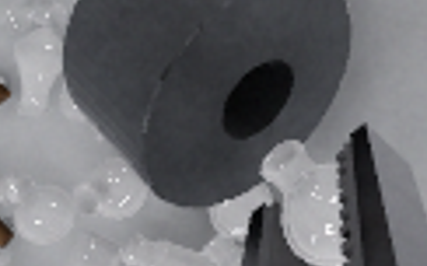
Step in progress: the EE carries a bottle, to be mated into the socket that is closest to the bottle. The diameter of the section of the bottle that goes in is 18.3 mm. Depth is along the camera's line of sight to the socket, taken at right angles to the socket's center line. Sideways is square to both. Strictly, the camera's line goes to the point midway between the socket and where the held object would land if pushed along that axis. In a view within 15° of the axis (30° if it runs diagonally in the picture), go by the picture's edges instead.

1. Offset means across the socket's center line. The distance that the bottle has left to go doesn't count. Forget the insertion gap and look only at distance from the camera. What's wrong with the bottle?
Too close to the camera.
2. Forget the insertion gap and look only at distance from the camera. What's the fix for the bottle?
Move it away from the camera.
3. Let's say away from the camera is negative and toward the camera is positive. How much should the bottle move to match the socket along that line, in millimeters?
-3.7 mm
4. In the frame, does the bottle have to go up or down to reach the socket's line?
It has to go up in the frame.
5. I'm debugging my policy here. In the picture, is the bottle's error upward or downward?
Downward
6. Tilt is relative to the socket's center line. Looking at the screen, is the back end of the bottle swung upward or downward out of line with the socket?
downward
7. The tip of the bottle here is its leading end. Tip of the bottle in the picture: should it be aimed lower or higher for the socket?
lower
